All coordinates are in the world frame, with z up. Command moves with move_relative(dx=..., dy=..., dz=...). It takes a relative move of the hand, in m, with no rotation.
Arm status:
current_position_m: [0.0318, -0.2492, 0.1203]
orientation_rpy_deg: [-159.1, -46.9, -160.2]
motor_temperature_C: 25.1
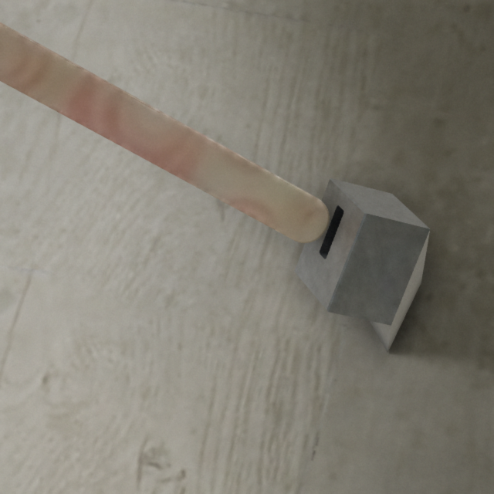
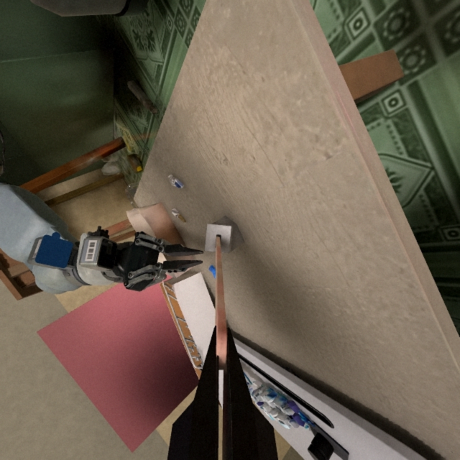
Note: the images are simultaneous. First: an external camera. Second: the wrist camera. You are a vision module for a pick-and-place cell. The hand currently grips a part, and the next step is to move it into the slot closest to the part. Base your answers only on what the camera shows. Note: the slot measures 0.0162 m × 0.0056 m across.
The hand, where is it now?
[0.0318, -0.2492, 0.1203]
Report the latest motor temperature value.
25.1 C
